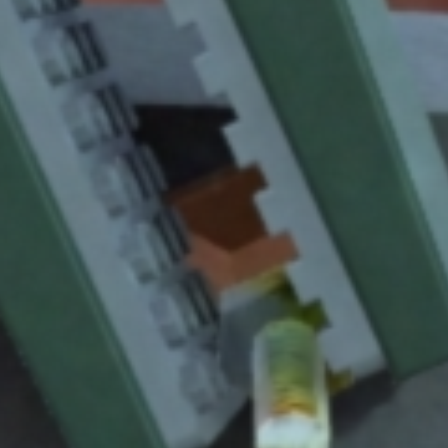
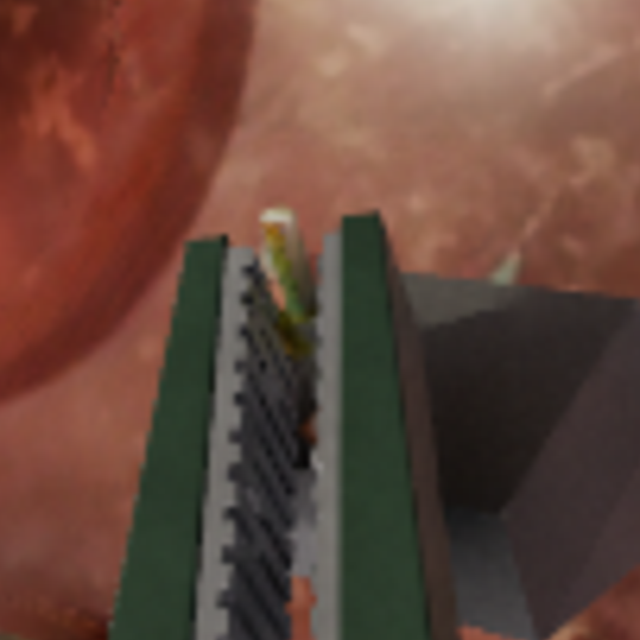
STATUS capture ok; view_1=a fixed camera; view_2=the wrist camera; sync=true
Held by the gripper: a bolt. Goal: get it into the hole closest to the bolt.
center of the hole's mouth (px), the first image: (246, 241)
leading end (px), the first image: (285, 326)
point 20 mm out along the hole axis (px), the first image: (272, 368)
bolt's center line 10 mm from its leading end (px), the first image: (296, 389)
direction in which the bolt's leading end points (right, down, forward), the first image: [-0.01, -0.39, 0.92]
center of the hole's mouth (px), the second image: (346, 422)
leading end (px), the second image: (313, 338)
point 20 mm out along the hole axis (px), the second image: (300, 286)
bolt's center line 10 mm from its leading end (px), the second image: (290, 270)
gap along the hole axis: 11.8 mm
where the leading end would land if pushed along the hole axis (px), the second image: (339, 416)
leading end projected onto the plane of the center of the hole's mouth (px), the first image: (269, 253)
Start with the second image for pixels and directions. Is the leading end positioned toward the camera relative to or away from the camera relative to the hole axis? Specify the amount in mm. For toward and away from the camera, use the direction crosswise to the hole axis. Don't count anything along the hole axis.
away, 1.6 mm
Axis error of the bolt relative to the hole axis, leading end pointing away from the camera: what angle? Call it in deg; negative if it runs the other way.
2
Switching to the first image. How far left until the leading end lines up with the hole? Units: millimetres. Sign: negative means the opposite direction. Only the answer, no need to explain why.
1.2
